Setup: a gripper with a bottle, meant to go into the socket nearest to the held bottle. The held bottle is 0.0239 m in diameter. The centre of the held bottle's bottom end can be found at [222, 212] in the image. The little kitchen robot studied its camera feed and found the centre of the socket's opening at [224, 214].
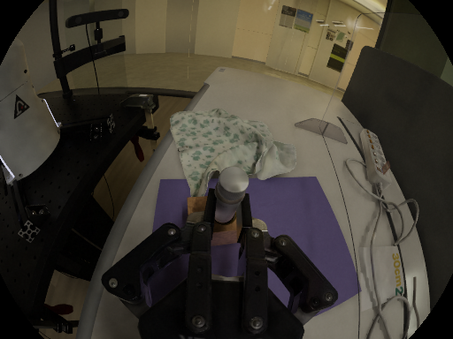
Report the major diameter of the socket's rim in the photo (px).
22 px
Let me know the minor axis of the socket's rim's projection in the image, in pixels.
19 px
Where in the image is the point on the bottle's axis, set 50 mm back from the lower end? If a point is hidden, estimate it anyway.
[228, 194]
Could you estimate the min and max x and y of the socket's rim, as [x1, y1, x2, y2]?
[213, 204, 235, 224]
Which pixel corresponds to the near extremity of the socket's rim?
[222, 223]
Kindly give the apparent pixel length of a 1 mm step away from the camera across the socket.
0.7
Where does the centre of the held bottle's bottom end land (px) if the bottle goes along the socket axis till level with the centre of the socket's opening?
[220, 219]
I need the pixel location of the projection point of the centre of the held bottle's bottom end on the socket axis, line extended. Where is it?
[226, 206]
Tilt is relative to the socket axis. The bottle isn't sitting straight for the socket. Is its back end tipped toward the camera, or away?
Toward
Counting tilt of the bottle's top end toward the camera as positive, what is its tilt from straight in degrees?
10°
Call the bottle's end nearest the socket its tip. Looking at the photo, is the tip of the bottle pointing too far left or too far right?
It's pointing too far left.
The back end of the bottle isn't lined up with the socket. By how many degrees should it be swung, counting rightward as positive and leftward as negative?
-2°
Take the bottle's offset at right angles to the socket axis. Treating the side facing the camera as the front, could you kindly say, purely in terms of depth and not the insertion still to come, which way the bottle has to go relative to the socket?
Toward the back
